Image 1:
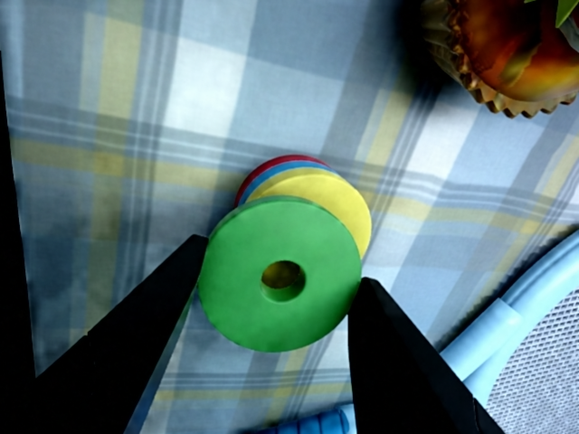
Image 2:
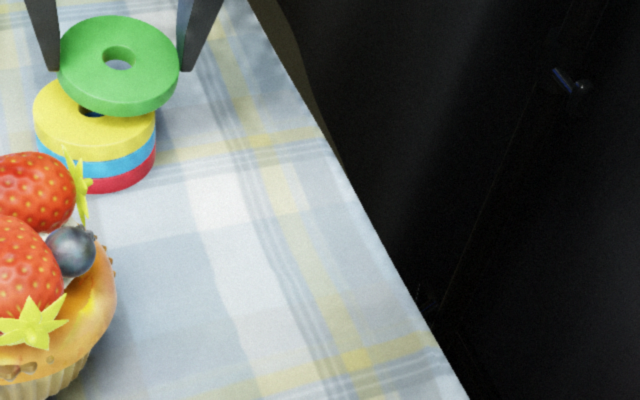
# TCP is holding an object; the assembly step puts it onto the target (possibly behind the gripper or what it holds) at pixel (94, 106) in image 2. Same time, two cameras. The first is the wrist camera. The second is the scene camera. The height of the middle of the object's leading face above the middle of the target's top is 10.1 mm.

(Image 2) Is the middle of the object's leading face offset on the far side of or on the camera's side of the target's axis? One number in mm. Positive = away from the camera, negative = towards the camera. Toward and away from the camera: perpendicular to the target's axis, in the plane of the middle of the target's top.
6.9
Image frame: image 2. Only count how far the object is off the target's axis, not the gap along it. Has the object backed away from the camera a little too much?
Yes
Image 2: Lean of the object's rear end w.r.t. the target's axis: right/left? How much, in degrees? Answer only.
6 degrees right
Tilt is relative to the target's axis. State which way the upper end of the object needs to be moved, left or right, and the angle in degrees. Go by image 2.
Left, 6 degrees
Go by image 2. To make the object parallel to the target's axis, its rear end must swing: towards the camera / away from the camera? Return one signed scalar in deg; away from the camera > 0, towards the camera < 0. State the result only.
9
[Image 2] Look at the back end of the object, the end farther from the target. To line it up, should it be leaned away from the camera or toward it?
Away
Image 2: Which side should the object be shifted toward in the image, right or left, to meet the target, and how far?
Left, 8.9 mm
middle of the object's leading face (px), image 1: [279, 269]
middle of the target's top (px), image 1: [307, 240]
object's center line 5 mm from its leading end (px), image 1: [281, 277]
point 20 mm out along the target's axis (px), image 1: [326, 278]
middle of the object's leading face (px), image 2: [117, 72]
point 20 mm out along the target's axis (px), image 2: [91, 62]
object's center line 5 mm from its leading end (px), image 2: [118, 62]
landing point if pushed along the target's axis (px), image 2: [118, 93]
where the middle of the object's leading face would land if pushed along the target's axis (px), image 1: [273, 251]
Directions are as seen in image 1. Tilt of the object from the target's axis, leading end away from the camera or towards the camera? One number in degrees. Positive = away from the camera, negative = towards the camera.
11
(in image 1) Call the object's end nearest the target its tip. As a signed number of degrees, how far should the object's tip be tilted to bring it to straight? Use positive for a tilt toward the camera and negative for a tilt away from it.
+11°
